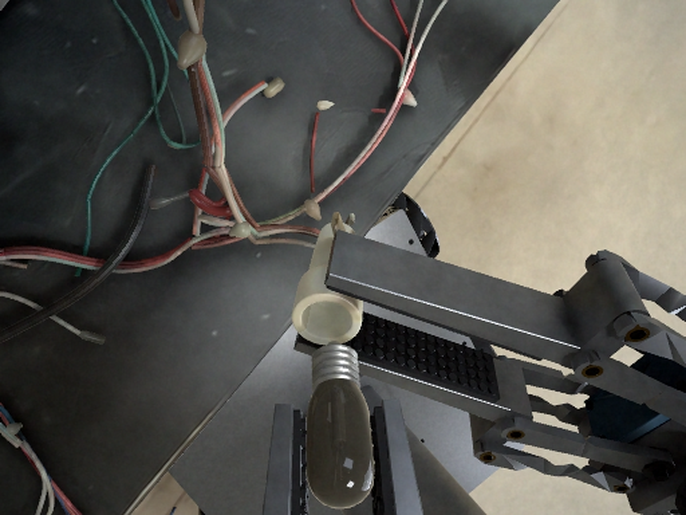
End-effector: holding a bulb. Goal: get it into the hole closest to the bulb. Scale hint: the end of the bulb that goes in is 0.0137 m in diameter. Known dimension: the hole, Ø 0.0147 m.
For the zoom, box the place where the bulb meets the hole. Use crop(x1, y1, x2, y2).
crop(180, 210, 450, 480)
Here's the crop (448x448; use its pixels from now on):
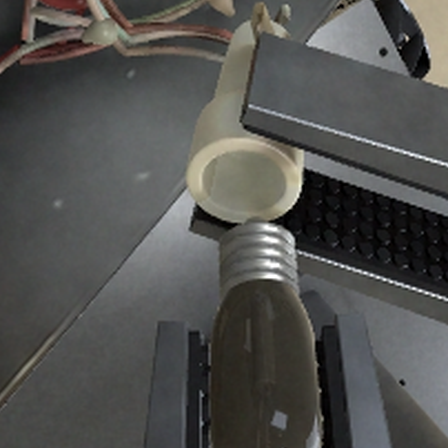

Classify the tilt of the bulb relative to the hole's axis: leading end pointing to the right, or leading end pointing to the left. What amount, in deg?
8° left

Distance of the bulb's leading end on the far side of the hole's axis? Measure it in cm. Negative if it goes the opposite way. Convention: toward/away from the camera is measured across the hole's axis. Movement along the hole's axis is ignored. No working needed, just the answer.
0.5

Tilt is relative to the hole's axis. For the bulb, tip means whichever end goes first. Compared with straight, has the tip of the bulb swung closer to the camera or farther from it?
closer

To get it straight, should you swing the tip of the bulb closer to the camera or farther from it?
farther

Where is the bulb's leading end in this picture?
(255, 222)

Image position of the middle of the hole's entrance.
(243, 184)

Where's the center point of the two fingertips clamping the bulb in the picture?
(262, 367)

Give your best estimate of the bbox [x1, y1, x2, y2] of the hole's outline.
[202, 152, 284, 214]

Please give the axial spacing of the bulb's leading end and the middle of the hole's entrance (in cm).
0.5

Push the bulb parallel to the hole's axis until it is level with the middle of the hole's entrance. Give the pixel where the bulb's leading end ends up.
(257, 204)

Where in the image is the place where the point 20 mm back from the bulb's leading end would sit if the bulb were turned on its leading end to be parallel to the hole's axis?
(245, 312)
